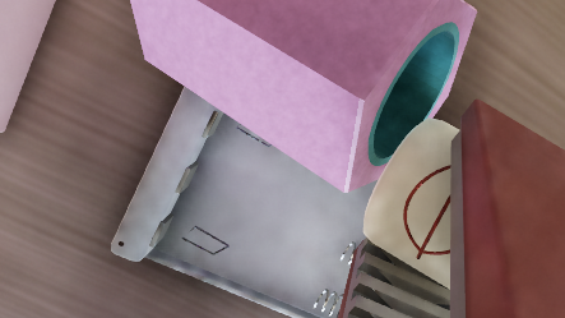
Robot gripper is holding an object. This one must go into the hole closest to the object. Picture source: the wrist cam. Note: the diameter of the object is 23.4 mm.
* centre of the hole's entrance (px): [416, 97]
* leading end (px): [394, 173]
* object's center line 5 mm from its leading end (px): [419, 188]
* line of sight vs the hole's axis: 73 degrees
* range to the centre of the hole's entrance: 8.0 cm
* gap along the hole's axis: 0.0039 m
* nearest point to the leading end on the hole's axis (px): [435, 108]
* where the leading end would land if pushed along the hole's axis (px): [375, 161]
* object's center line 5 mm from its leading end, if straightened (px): [418, 189]
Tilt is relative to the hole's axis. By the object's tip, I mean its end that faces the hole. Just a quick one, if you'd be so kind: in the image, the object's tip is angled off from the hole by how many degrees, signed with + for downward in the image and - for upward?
+2°
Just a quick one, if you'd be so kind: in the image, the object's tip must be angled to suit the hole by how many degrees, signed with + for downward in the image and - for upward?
-2°
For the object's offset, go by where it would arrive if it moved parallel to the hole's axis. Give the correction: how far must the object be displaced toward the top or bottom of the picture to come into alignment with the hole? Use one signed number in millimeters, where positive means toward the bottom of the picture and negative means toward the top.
-12.9 mm
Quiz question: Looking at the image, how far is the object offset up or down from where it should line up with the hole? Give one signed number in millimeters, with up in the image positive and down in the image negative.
-12.9 mm
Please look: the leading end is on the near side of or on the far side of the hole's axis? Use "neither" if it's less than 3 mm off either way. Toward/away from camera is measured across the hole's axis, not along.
neither
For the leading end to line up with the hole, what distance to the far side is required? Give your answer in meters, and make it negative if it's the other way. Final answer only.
+0.0008
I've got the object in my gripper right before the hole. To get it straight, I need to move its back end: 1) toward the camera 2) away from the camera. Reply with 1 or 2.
1
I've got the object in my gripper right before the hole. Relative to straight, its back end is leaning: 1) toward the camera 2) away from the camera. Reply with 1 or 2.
2
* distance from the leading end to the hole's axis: 0.0129 m
